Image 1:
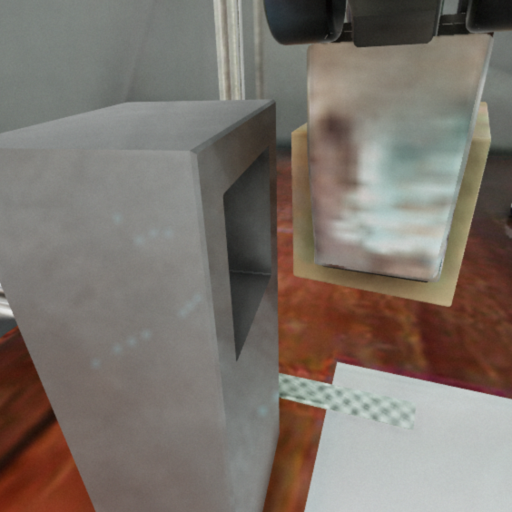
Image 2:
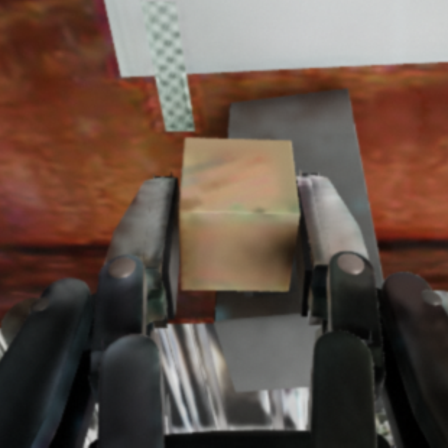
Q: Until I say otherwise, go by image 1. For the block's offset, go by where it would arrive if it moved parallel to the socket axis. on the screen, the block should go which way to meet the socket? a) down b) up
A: a

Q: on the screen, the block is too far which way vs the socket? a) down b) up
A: b

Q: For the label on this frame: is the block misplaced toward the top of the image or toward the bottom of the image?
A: Top

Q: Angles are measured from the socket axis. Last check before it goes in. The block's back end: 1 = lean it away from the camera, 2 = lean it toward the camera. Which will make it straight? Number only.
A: 1

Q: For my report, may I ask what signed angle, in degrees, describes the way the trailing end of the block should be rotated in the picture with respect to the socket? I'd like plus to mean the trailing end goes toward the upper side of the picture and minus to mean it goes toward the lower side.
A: +4.0°

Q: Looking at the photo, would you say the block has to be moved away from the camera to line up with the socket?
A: No

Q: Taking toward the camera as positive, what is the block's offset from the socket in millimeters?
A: -13.3 mm

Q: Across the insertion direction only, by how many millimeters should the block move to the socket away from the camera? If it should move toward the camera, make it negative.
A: -13.3 mm
